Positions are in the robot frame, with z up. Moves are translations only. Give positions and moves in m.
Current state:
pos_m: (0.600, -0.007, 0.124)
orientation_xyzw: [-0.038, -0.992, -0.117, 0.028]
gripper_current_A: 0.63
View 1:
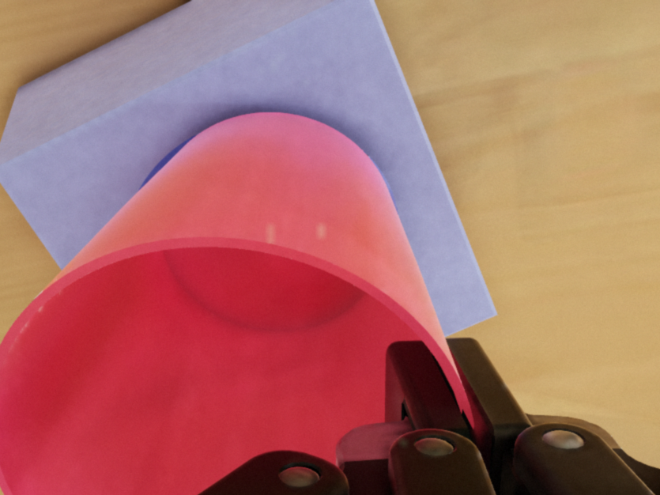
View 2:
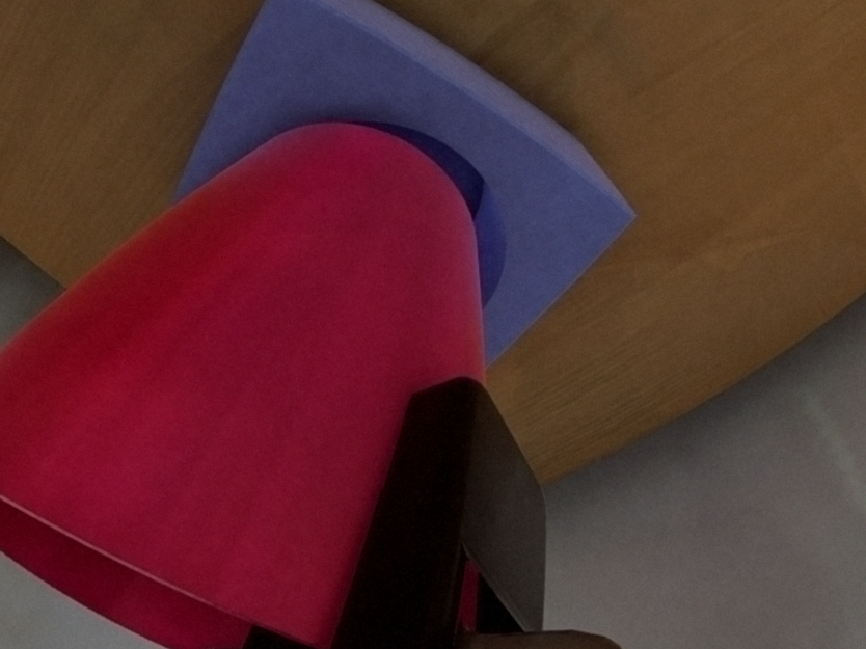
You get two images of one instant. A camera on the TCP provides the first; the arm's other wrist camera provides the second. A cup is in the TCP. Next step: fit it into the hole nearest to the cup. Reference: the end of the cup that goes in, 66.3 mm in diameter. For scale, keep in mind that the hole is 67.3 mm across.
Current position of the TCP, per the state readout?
(0.600, -0.007, 0.124)
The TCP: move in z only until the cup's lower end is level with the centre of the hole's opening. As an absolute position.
(0.600, -0.007, 0.118)
